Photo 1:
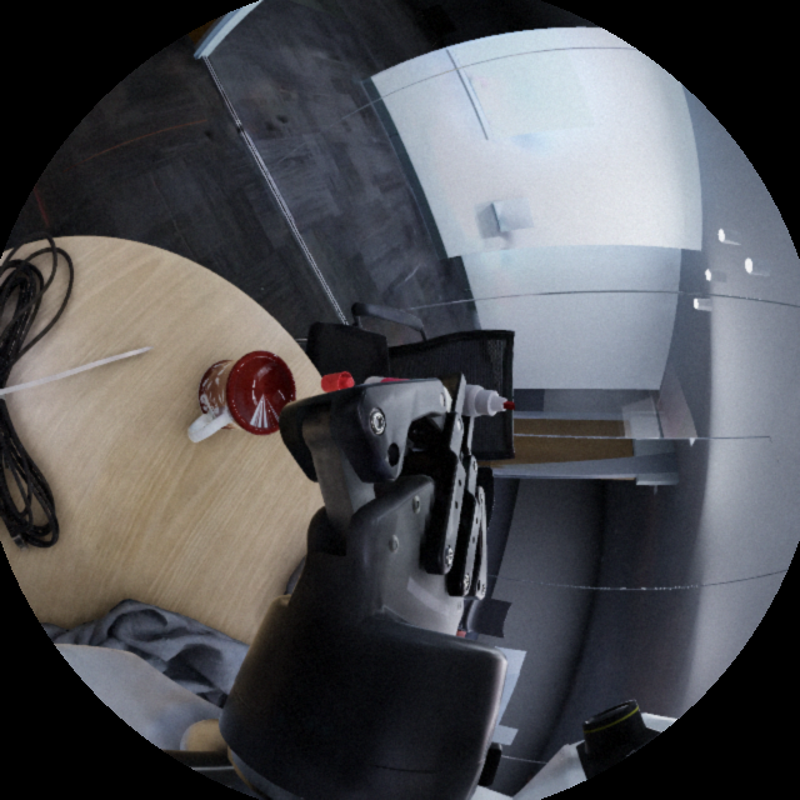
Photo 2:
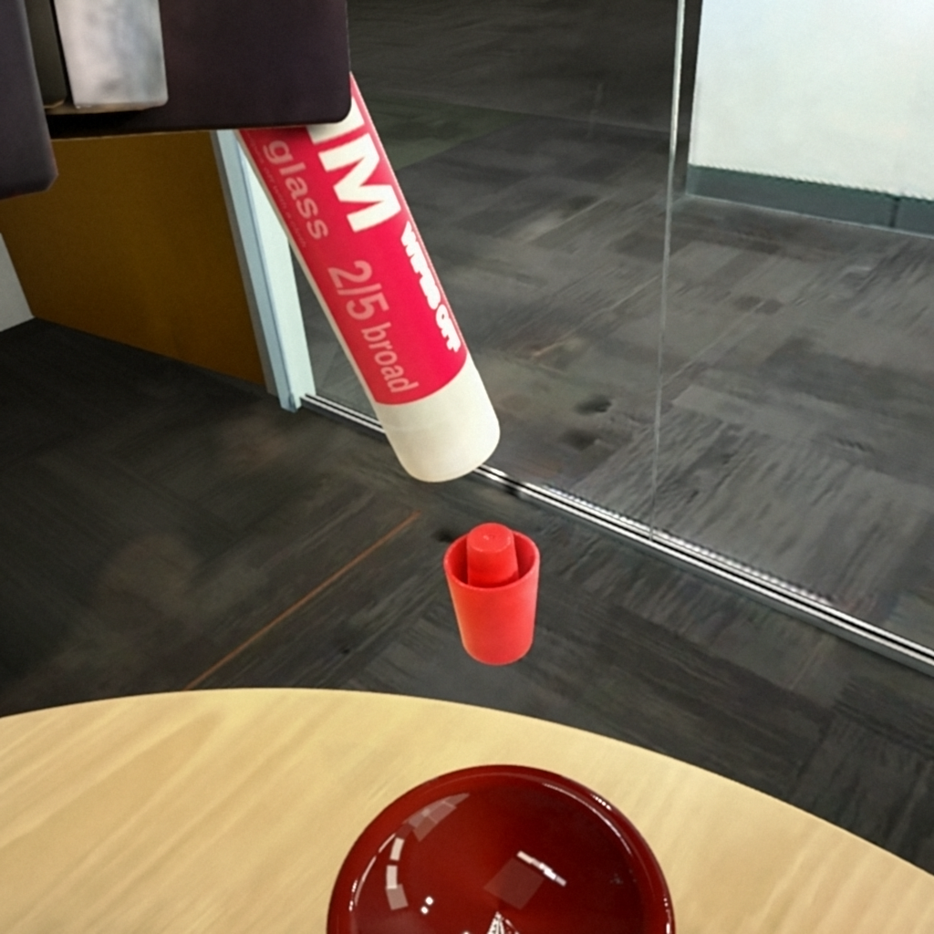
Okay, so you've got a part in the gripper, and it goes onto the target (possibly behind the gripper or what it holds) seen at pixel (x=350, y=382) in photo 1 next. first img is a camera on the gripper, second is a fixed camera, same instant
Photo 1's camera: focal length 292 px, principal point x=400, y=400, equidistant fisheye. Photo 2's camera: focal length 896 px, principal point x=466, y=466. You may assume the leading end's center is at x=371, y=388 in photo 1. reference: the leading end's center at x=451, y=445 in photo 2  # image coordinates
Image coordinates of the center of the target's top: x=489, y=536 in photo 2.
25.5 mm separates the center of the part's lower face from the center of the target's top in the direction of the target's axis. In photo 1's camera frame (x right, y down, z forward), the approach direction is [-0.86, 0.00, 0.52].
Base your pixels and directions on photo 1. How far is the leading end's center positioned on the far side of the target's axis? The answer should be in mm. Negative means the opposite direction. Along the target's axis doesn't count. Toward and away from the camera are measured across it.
-6

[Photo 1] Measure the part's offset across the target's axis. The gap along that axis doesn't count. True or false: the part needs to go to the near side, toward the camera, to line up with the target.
False

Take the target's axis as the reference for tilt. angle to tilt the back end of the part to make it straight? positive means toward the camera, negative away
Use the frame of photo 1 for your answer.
-16°

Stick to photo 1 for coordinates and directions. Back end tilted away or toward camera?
toward

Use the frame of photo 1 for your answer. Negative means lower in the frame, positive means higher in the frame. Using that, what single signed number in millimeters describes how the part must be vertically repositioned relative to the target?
+5 mm

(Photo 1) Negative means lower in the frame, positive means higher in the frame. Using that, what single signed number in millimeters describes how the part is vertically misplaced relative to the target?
-5 mm
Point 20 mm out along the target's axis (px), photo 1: x=370, y=381
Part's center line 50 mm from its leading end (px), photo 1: x=421, y=394
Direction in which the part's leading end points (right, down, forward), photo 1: [-0.68, -0.10, 0.72]
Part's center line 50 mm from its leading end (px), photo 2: x=330, y=186
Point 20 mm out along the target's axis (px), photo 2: x=483, y=451
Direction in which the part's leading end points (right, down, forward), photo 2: [0.32, 0.70, 0.63]
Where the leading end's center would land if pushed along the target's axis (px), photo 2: x=461, y=558
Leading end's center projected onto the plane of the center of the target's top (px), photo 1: x=346, y=389

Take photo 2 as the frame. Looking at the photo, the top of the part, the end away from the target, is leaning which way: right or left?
left

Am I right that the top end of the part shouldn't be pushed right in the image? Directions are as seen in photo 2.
No
